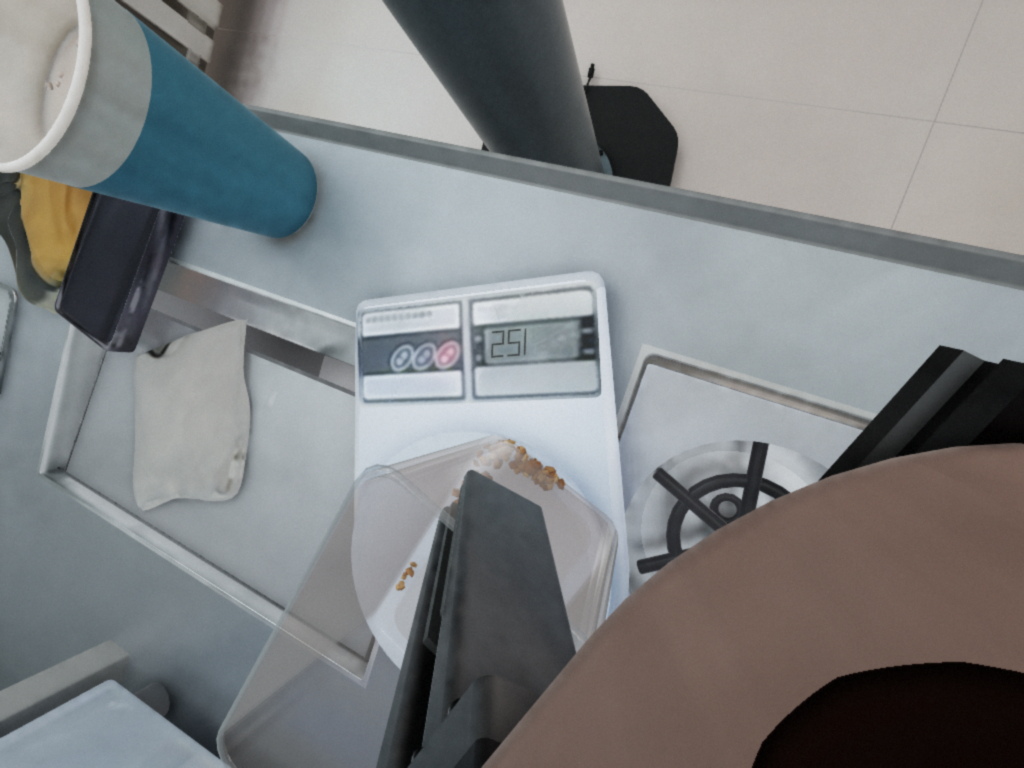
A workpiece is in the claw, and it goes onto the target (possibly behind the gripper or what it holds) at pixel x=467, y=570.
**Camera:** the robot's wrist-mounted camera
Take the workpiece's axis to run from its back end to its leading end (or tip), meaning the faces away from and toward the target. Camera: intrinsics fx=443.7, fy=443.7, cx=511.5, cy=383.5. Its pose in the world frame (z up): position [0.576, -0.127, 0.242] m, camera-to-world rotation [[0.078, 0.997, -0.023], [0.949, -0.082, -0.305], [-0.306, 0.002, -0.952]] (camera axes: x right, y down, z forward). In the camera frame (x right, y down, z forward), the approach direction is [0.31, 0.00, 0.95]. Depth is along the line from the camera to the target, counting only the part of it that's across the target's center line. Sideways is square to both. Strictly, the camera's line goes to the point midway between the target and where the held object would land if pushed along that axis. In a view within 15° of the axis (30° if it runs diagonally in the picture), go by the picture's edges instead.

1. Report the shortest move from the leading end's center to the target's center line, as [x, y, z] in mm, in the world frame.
[2.7, -15.2, 0.0]

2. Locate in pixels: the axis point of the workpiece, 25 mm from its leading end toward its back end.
[457, 609]

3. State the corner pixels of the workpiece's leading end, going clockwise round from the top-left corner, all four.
[495, 423], [629, 528], [473, 721], [372, 618]

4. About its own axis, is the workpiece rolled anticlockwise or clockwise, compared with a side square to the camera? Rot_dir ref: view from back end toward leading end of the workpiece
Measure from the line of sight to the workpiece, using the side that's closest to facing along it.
anticlockwise

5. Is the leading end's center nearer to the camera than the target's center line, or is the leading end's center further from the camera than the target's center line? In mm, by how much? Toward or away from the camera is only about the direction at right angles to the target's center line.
12.9 mm nearer

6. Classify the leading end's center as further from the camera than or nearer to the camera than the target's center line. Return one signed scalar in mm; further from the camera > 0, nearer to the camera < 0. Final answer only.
-12.9

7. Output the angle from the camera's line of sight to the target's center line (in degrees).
32

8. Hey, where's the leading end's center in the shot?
[483, 579]

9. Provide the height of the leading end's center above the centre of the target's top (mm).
15.1

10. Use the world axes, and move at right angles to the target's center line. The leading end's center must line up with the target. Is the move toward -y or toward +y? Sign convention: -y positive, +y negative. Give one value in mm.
15.2

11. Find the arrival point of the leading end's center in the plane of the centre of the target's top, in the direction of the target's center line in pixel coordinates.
[495, 566]

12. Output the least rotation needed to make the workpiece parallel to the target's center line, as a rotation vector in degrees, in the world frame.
[-4, -5, 0]

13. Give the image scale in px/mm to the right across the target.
2.0

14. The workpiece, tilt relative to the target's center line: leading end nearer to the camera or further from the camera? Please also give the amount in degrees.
6° nearer

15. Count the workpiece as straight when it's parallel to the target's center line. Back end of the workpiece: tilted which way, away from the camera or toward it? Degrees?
Away from the camera, 6°

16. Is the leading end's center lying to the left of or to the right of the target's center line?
right

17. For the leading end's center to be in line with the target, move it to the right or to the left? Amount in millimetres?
8.5 mm left

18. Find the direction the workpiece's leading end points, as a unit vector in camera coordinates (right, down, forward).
[0.37, -0.09, 0.93]

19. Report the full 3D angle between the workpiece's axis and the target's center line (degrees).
6
